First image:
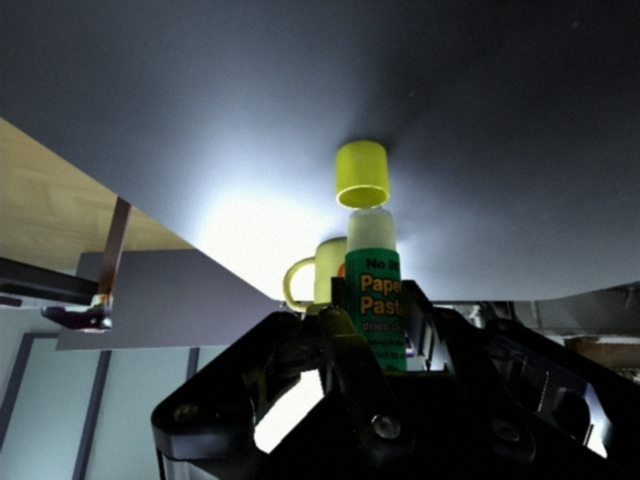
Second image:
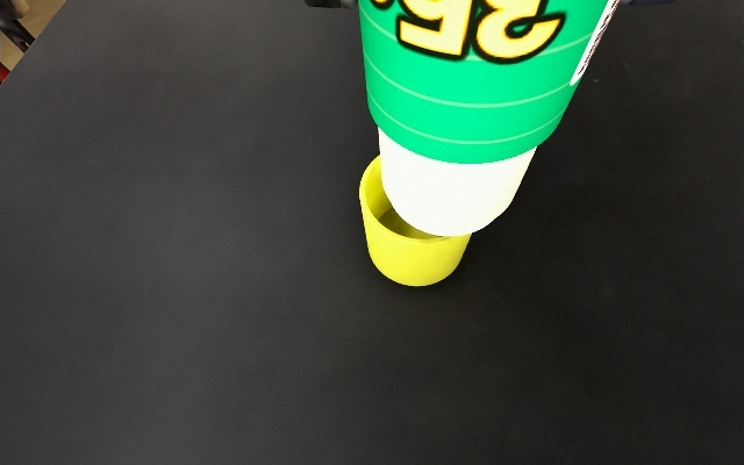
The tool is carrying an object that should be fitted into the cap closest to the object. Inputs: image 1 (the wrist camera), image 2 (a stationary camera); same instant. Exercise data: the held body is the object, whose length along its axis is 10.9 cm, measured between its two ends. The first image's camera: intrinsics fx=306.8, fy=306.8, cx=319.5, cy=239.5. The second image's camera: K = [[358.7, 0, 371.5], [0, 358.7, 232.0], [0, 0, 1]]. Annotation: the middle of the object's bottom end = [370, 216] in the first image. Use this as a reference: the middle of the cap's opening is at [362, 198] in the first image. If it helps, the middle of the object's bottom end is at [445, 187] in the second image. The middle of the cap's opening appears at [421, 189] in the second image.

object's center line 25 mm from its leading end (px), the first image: [371, 257]
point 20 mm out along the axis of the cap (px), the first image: [363, 230]
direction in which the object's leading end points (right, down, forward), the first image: [0.03, -0.93, 0.36]
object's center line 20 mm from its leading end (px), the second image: [458, 114]
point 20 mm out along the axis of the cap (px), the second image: [428, 130]
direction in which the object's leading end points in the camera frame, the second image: [0.07, 0.50, 0.86]
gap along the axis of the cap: 8.9 mm
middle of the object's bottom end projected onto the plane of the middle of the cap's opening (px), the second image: [440, 209]
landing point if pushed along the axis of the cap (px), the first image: [369, 202]

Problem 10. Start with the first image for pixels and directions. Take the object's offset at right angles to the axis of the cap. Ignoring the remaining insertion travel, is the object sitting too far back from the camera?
Yes.

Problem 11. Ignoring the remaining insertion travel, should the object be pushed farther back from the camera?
No.

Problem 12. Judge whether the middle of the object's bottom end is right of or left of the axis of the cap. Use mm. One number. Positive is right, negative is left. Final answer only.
3.9

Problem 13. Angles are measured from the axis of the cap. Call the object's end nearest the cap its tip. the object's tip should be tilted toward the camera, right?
yes

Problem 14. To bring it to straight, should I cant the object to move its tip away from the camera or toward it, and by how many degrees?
Tip toward the camera, 2°

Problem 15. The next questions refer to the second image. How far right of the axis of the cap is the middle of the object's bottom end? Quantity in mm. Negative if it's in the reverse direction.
5.4
